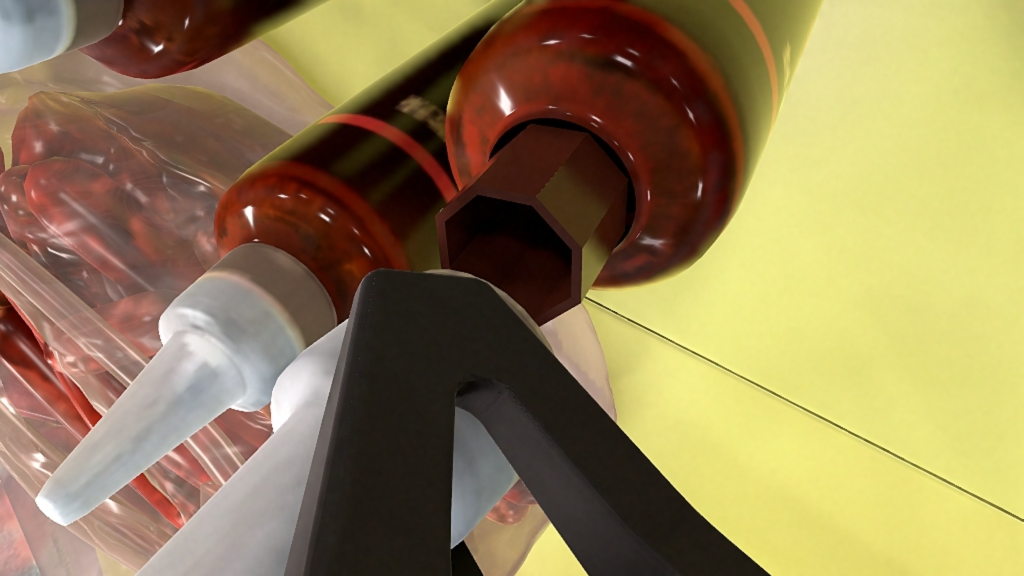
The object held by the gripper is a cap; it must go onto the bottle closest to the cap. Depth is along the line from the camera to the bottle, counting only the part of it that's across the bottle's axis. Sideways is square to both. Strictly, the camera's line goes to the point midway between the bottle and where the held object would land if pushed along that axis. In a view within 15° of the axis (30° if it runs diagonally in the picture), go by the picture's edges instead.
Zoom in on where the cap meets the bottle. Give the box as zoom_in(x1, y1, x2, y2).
zoom_in(190, 36, 730, 576)
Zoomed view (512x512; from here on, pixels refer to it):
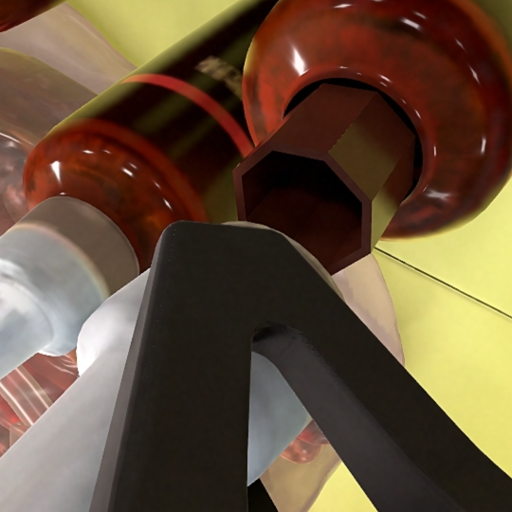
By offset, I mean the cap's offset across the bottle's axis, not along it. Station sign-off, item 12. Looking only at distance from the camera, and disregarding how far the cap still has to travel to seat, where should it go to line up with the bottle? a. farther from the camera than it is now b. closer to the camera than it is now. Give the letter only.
b
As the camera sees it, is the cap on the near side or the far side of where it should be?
the far side
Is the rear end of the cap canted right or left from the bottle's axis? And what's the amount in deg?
left, 10 degrees
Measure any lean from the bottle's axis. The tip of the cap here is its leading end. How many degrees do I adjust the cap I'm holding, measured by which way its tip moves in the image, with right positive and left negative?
-10°
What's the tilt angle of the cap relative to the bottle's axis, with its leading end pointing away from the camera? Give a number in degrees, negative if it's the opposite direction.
+5
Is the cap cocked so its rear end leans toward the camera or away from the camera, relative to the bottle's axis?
toward
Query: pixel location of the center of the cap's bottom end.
(264, 315)
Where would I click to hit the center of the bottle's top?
(300, 211)
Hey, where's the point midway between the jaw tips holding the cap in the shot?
(173, 299)
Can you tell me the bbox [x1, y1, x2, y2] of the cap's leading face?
[182, 219, 357, 402]
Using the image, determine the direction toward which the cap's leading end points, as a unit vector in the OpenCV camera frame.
[0.51, -0.41, 0.76]
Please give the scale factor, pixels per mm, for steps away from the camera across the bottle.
5.2
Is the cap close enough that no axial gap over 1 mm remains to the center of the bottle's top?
no
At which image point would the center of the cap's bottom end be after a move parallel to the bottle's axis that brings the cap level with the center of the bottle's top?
(304, 258)
